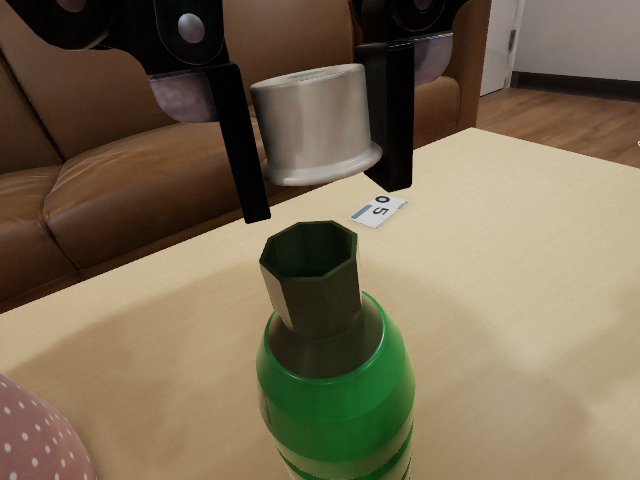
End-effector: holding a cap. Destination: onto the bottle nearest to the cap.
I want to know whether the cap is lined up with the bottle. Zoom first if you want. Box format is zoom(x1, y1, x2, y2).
zoom(110, 0, 450, 340)
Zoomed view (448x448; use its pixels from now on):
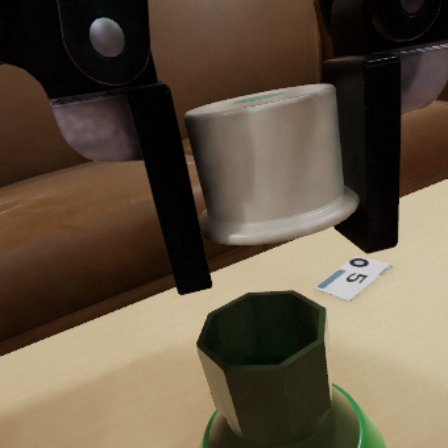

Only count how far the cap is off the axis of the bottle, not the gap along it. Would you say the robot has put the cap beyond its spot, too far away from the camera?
Yes

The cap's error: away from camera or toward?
Away from the camera.

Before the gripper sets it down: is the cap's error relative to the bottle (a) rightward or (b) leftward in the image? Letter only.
a

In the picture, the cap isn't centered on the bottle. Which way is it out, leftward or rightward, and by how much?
Rightward, 7 mm

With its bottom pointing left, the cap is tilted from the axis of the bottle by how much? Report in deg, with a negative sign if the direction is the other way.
-1

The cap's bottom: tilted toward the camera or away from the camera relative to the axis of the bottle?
toward
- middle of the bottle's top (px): [262, 325]
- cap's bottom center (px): [277, 213]
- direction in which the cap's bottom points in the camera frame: [0.17, 0.85, 0.50]
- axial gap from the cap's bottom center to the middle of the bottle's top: 18 mm
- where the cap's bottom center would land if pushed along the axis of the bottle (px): [287, 282]
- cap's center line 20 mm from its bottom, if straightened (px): [263, 118]
